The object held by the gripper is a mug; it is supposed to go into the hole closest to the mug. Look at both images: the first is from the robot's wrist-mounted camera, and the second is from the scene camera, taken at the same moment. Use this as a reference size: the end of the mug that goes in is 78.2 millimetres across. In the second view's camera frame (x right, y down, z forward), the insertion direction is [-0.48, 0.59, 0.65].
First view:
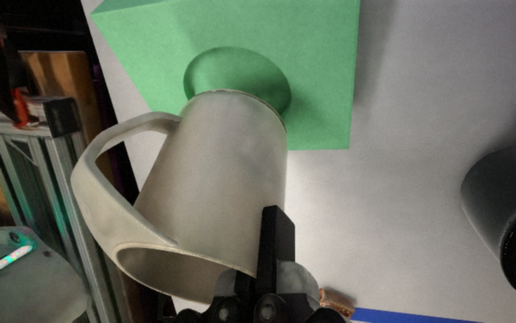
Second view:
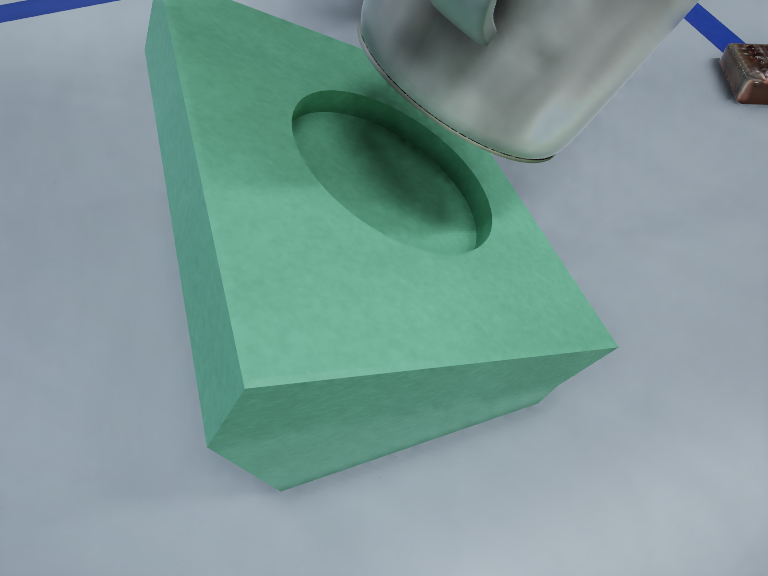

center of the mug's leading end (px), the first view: (233, 133)
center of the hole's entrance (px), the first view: (237, 96)
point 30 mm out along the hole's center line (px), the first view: (229, 124)
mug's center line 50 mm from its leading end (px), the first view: (217, 192)
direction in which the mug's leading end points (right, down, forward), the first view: [0.13, -0.77, 0.63]
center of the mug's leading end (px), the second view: (462, 85)
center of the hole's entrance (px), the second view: (400, 165)
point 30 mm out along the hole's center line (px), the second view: (447, 95)
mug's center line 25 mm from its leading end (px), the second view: (510, 9)
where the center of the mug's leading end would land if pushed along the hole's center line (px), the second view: (409, 164)
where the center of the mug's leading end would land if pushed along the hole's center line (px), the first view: (241, 101)

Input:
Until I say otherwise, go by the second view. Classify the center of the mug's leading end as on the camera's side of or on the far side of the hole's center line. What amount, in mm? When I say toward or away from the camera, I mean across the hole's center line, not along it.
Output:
far side, 5.1 mm

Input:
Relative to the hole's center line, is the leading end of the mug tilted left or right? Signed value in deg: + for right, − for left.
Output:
2
